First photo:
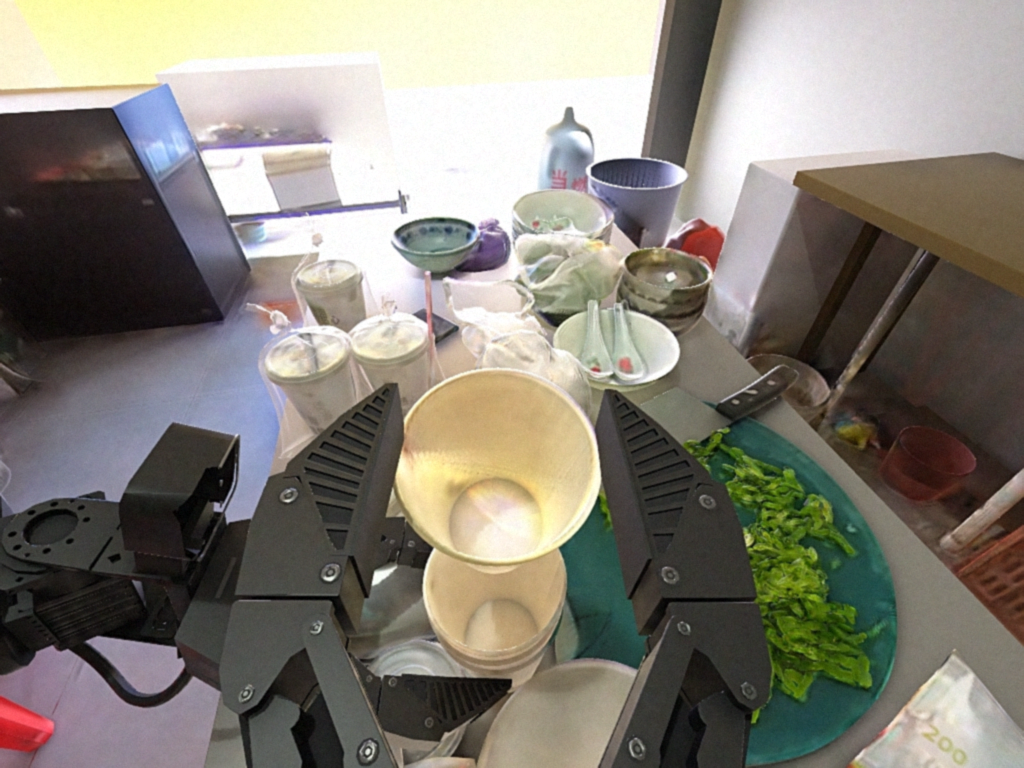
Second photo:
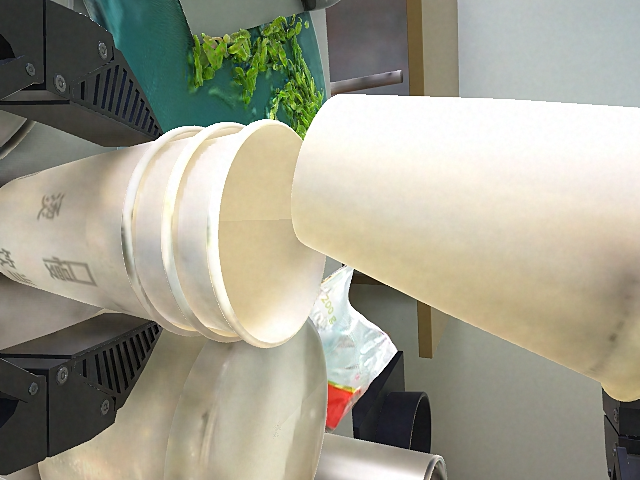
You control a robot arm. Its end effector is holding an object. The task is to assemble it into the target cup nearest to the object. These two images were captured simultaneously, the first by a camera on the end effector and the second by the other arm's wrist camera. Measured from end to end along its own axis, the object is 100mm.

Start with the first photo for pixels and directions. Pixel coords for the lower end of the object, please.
(495, 524)

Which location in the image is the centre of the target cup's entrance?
(494, 575)

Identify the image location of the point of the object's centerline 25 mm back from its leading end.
(495, 511)

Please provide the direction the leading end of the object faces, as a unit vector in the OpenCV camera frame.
[-0.04, 0.53, 0.85]

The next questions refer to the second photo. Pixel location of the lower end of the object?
(327, 172)

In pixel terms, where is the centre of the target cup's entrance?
(282, 234)

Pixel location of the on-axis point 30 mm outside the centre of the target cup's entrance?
(362, 234)

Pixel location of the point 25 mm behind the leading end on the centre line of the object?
(397, 190)

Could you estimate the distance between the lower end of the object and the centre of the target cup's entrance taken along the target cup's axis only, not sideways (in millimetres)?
16.8

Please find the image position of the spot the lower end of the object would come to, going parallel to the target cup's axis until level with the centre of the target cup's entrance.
(284, 174)

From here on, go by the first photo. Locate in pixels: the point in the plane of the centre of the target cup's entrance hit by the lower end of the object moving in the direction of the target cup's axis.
(496, 539)

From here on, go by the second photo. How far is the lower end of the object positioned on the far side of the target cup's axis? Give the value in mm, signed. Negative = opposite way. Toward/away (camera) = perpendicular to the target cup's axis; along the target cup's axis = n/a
2.7

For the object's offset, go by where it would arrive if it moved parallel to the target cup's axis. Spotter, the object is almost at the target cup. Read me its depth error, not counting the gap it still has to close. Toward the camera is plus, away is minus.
-2.7 mm

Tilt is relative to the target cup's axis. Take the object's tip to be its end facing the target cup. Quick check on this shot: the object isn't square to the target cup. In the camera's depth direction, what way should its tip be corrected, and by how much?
Away from the camera, 2°

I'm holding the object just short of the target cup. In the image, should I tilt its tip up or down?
Down

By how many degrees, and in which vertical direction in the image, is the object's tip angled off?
16° up

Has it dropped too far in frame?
No

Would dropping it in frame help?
Yes

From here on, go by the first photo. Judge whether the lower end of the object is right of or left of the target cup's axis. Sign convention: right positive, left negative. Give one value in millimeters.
2.7

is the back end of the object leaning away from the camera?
no

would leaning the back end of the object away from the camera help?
yes

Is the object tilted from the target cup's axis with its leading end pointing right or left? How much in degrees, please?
1° left
